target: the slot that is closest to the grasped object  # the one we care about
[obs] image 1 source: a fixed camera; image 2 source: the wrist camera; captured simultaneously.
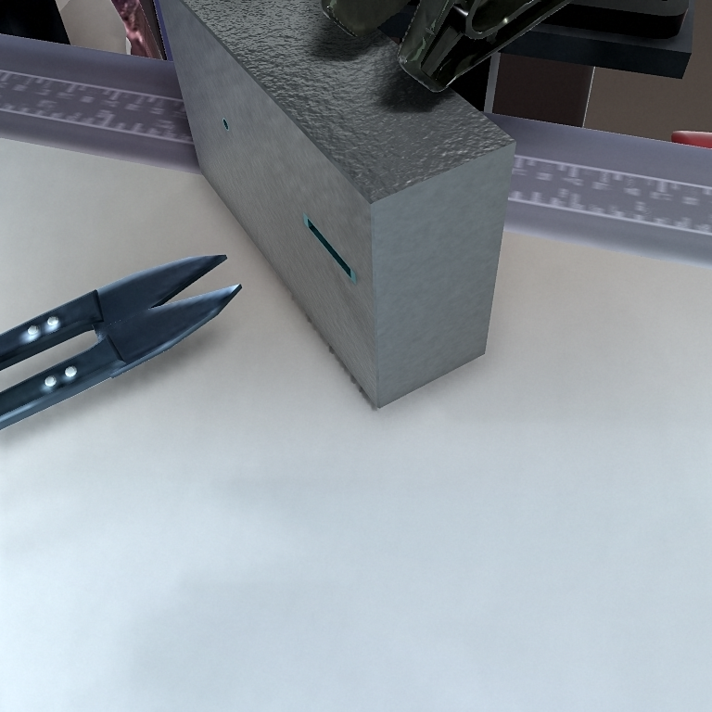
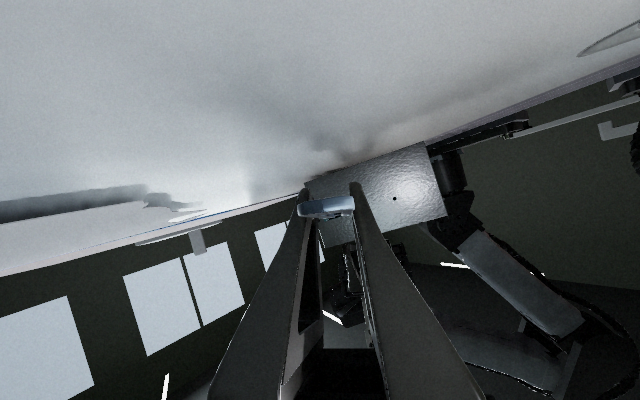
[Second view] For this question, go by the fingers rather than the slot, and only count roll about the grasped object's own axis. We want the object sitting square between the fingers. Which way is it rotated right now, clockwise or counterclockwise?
Right now it's rotated counterclockwise, by 2.7°.
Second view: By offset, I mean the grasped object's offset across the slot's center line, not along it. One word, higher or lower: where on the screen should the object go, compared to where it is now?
lower
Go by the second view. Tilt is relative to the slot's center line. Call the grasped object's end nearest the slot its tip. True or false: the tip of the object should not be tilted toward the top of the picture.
False
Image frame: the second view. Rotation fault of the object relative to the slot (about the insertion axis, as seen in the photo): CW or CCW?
CW
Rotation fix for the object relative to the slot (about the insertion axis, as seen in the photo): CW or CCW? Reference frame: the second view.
CCW
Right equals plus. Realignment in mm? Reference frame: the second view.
-7 mm
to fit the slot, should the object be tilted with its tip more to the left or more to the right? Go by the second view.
right
